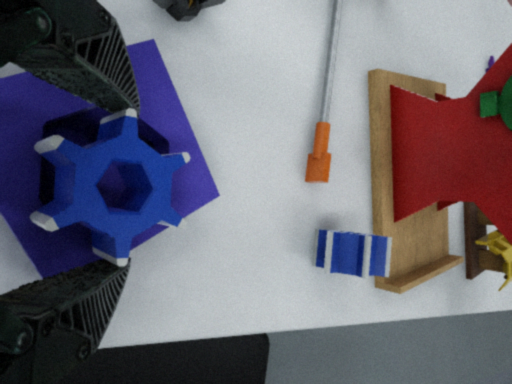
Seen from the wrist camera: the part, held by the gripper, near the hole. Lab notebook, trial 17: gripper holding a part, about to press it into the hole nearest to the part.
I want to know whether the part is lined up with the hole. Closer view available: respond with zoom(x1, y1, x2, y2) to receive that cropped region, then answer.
zoom(0, 30, 300, 330)
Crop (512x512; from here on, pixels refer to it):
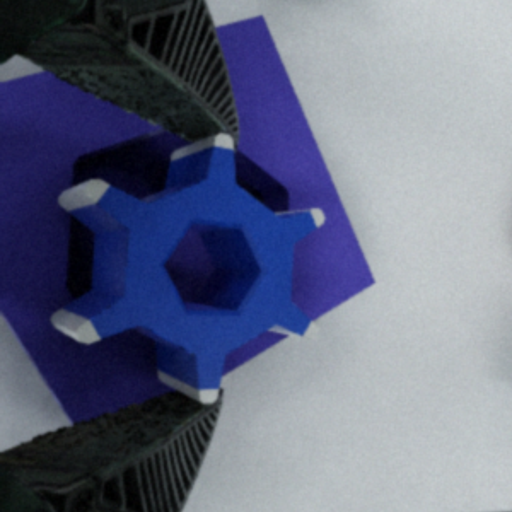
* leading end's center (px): [172, 265]
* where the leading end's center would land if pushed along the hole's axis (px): [170, 265]
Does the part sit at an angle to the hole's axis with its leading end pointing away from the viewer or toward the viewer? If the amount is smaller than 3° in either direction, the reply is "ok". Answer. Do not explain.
ok
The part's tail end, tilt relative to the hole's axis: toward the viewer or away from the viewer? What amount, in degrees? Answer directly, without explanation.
1° away
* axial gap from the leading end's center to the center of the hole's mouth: 2 mm
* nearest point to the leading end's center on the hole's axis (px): [192, 235]
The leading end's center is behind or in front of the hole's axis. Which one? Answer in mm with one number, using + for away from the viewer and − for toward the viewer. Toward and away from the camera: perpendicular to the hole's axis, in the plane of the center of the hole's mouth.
-6
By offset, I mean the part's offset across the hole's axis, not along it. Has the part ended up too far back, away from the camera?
No
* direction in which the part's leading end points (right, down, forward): [-0.65, -0.03, 0.76]
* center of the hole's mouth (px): [189, 235]
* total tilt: 2°
